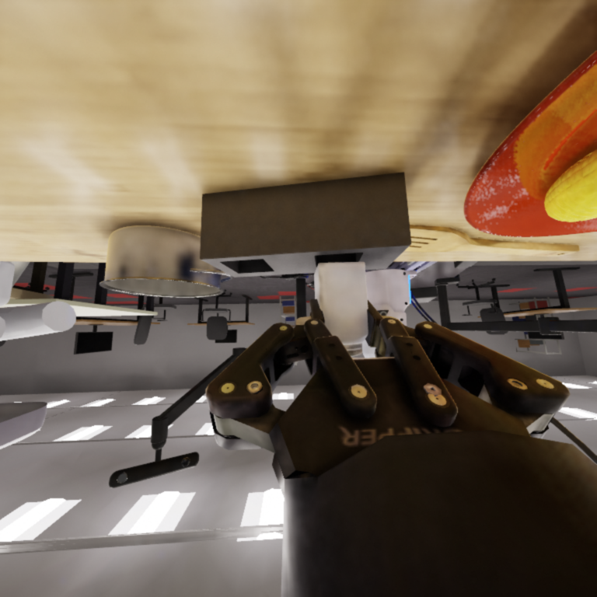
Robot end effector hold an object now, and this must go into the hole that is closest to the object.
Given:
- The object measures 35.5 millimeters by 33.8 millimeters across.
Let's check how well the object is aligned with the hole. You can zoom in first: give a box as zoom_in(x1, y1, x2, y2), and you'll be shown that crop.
zoom_in(280, 220, 430, 370)
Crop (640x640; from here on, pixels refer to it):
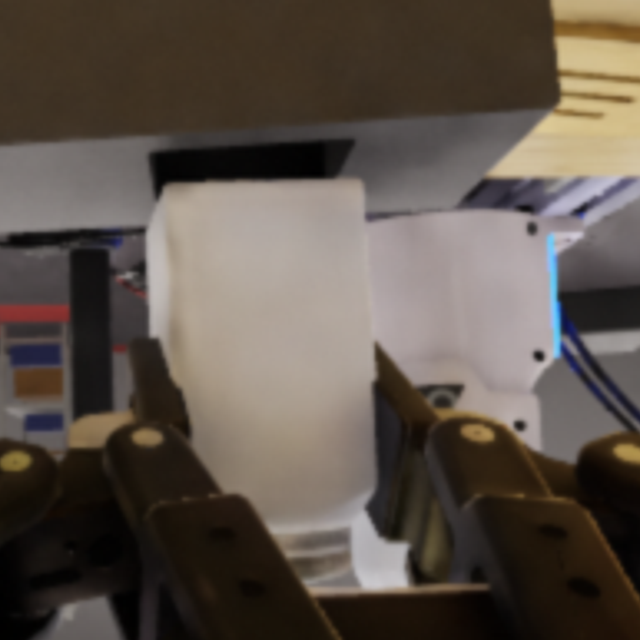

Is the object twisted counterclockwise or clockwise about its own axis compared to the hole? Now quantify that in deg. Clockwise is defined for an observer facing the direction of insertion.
clockwise, 8°

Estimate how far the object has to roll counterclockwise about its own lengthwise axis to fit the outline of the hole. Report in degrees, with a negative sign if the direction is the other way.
8

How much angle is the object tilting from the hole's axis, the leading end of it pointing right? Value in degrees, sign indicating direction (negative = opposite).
0

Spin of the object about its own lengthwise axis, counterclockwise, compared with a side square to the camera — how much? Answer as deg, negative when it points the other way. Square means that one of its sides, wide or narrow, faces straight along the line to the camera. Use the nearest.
-12
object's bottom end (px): (243, 206)
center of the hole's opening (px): (245, 177)
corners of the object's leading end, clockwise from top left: (163, 181), (364, 176), (307, 226), (145, 231)
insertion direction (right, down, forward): [-0.02, -0.99, 0.13]
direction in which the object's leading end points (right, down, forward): [-0.03, -0.99, 0.12]
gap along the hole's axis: 5.1 mm
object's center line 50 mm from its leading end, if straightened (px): (257, 476)
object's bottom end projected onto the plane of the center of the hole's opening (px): (242, 180)
